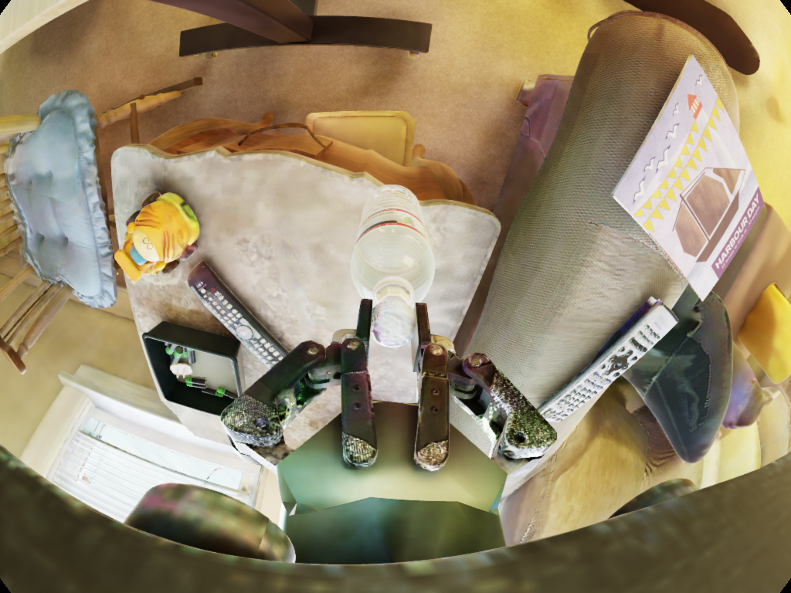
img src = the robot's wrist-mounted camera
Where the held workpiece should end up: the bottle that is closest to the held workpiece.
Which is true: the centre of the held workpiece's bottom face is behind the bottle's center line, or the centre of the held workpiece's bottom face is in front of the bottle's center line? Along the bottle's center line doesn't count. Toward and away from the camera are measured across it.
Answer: in front
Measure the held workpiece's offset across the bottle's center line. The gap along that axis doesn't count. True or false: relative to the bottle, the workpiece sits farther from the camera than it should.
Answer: False
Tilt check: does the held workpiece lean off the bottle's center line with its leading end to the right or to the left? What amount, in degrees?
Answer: 0°
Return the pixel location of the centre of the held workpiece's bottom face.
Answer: [392, 319]
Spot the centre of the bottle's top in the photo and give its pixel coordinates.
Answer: [393, 307]
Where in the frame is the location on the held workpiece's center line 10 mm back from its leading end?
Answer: [392, 329]
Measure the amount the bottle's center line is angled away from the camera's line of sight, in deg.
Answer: 36
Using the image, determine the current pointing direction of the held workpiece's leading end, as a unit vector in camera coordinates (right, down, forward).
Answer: [-0.01, -0.55, 0.84]
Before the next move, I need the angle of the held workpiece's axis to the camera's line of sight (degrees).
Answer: 37
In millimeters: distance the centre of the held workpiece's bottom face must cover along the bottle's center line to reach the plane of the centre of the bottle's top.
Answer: 20 mm
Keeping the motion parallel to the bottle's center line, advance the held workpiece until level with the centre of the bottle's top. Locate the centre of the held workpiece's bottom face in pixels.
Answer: [392, 299]
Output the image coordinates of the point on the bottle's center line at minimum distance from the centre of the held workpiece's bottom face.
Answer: [393, 327]
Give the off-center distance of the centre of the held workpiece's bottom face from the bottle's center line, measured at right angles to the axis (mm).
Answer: 6
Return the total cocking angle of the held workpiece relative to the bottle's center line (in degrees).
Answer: 1
